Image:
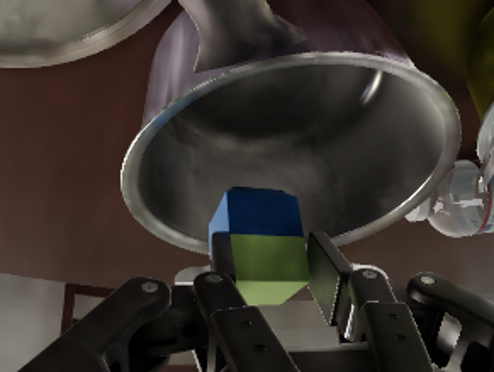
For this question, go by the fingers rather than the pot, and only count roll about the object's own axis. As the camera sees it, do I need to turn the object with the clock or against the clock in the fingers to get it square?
against
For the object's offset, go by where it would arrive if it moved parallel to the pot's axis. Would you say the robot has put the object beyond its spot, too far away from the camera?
Yes
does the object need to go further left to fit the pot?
no
